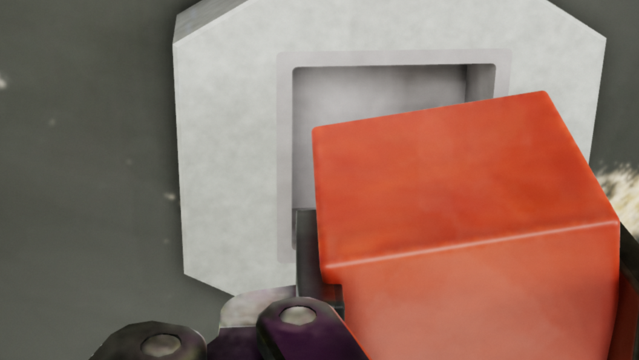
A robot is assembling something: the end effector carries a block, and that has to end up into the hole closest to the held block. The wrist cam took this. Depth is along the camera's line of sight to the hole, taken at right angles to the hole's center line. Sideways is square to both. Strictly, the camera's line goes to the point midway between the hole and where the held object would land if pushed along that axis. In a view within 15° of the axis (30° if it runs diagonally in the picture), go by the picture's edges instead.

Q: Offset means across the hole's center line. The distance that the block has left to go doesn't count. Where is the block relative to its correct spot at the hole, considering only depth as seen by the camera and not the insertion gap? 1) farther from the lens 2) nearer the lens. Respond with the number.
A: 2
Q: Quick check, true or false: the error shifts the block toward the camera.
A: True
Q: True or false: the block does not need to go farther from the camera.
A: False
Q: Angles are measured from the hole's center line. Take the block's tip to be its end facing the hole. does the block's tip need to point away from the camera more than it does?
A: yes
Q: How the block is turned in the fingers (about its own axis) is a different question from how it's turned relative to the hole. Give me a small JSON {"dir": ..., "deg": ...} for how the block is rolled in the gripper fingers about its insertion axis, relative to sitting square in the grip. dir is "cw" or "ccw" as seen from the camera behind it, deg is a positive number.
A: {"dir": "ccw", "deg": 9}
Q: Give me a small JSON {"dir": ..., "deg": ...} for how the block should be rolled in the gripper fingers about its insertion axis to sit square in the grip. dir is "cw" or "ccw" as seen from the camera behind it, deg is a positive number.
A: {"dir": "cw", "deg": 9}
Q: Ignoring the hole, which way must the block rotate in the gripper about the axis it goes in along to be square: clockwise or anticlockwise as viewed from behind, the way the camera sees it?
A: clockwise
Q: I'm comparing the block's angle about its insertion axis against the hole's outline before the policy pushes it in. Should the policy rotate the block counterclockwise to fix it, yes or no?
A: No.
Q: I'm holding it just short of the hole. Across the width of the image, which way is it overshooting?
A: To the right.
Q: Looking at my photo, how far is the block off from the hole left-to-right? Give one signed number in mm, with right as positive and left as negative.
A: +5.1 mm
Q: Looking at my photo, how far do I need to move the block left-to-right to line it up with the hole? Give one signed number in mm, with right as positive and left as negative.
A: -5.1 mm
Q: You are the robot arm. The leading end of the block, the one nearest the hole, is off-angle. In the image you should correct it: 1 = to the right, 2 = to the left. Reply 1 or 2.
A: 2
